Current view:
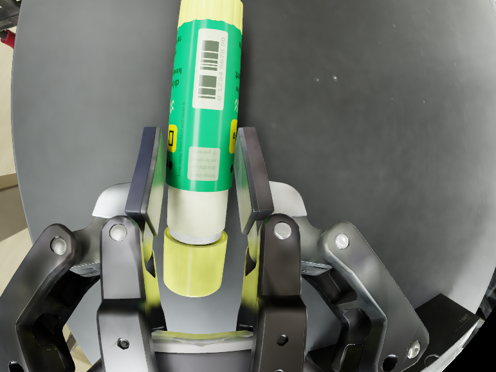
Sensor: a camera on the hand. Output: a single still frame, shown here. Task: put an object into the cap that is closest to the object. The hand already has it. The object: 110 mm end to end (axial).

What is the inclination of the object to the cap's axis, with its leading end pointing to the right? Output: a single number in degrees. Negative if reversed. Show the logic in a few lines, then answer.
Leading end at [195, 232]
50 mm back along its center line: [202, 127]
If it were straight, that would be at [203, 127]
The difference has a component of 1.4 px to the left
At about 2.25 px/mm, that's 1.4 / 2.25 = 0.6 mm
Its back end leans asin(0.6 / 50) = 1° that way, so its leading end points to the right
So: 1
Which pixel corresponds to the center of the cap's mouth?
[196, 233]
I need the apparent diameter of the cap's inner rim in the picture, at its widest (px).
57 px
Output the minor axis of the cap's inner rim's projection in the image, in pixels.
22 px
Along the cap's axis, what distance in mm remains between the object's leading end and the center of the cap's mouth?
1.3 mm
